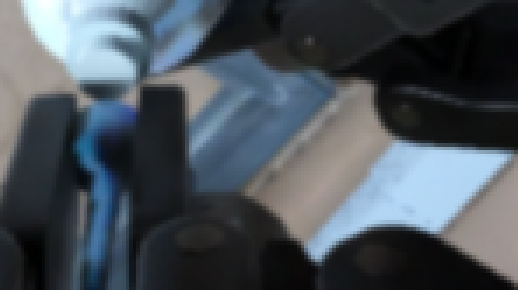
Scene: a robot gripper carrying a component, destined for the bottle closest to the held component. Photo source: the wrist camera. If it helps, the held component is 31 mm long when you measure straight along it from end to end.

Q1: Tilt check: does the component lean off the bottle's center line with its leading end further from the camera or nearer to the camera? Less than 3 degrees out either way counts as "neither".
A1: Further
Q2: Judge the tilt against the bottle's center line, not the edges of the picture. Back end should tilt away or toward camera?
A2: away
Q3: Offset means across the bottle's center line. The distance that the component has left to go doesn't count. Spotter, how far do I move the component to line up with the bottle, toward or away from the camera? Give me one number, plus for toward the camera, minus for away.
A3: +9.0 mm
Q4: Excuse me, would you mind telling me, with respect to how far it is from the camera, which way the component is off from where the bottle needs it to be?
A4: Too far from the camera
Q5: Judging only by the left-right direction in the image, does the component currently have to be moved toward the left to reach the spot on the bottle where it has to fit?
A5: Yes
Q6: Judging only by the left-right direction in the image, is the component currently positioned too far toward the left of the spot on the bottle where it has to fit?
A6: No
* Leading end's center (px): (109, 140)
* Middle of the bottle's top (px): (106, 75)
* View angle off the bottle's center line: 35 degrees
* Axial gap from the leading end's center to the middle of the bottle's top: 2.8 mm
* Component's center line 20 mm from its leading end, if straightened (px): (97, 240)
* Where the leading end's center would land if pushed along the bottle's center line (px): (110, 128)
